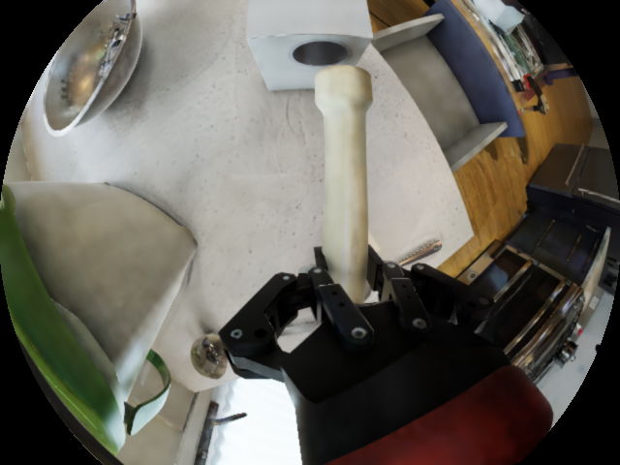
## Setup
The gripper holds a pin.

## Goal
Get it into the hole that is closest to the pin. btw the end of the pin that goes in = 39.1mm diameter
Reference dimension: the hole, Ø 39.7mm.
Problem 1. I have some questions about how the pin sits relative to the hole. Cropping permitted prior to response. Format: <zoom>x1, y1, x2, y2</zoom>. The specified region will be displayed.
<zoom>180, 0, 480, 300</zoom>
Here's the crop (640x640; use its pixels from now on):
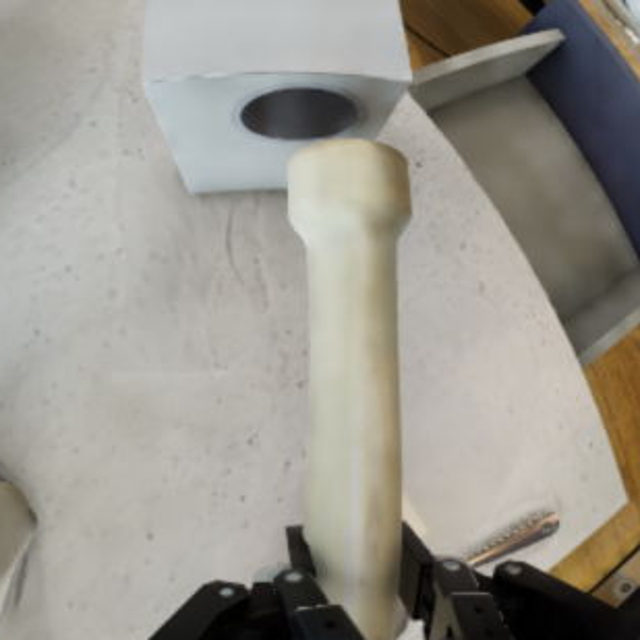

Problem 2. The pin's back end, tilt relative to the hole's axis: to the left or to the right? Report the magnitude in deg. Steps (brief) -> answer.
Leading end at [347, 160]
50 mm back along its center line: [354, 304]
If it were straight, that would be at [355, 304]
The difference has a component of 1.7 px to the left
At about 3.18 px/mm, that's 1.7 / 3.18 = 0.5 mm
Its back end leans asin(0.5 / 50) = 1° that way, so its leading end points to the right
Final answer: Left, 1 deg

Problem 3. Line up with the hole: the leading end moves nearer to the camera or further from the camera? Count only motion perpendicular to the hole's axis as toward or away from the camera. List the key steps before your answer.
Leading end at [347, 160], hole at [299, 116]
Gap along the axis ≈ 19.8 mm
Pushed straight in, it lands at [343, 111]
Its miss has a component of 3.5 px nearer to the camera
Scale that way ≈ 1.33 px/mm
Offset = 3.5 / 1.33 = 2.6 mm
Final answer: Further

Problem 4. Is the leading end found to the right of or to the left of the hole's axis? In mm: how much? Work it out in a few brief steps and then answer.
Leading end at [347, 160], hole at [299, 116]
Gap along the axis ≈ 19.8 mm
Pushed straight in, it lands at [343, 111]
Its miss has a component of 44.4 px to the right
Scale that way ≈ 3.01 px/mm
Offset = 44.4 / 3.01 = 14.8 mm
Final answer: Right, 14.8 mm

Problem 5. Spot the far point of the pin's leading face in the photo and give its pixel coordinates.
[346, 180]

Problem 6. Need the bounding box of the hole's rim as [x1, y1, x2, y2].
[240, 87, 358, 139]

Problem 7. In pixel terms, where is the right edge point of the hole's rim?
[359, 114]

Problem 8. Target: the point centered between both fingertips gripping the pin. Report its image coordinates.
[344, 547]

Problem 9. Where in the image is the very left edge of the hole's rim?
[241, 121]

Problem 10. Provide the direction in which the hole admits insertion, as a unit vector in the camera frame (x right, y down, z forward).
[-0.04, -0.95, -0.31]

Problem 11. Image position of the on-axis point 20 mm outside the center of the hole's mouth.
[302, 165]

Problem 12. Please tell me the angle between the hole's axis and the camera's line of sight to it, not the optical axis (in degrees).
60 deg

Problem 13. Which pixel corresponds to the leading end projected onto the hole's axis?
[302, 164]
